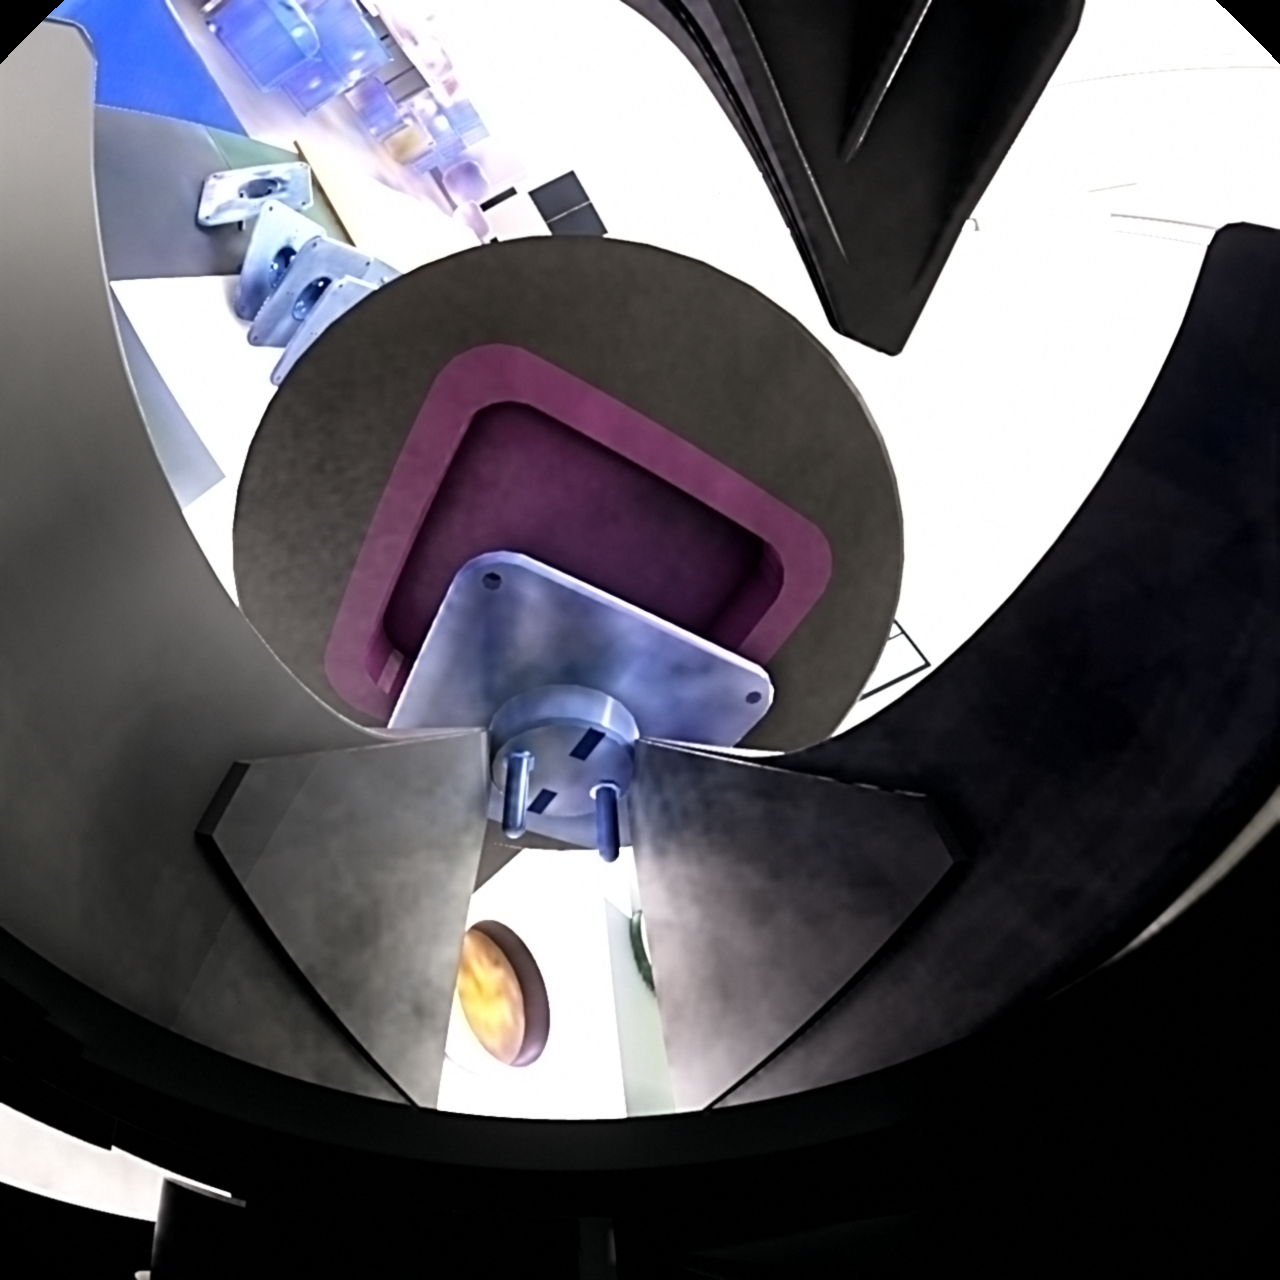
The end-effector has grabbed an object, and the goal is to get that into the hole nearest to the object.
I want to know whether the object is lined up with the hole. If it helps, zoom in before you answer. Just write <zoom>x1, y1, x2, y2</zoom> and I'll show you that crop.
<zoom>210, 250, 960, 1000</zoom>
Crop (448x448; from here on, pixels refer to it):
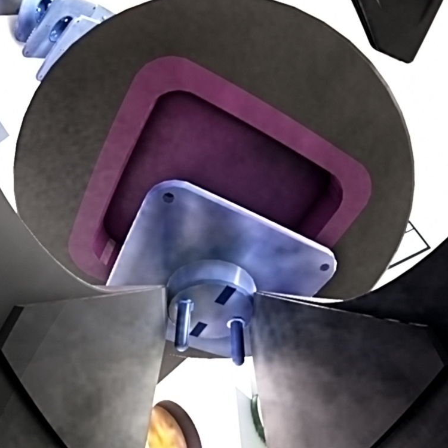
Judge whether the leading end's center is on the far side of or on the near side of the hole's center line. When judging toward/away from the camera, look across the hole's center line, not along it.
far side
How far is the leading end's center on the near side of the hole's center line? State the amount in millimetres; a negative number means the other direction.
-20.4
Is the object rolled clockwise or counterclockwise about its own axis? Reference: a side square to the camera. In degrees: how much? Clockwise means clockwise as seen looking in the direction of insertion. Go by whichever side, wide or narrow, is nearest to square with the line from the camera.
clockwise, 26°
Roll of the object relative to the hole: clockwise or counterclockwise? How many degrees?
0°
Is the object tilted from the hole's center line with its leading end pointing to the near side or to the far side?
near side
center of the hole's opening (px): (211, 223)
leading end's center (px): (211, 286)
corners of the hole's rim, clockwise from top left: (164, 78), (354, 187), (247, 322), (85, 256)
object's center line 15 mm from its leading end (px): (210, 320)
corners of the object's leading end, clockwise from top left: (159, 168), (345, 255), (244, 357), (96, 309)
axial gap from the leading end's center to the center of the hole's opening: 7.7 mm
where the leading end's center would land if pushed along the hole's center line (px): (211, 272)
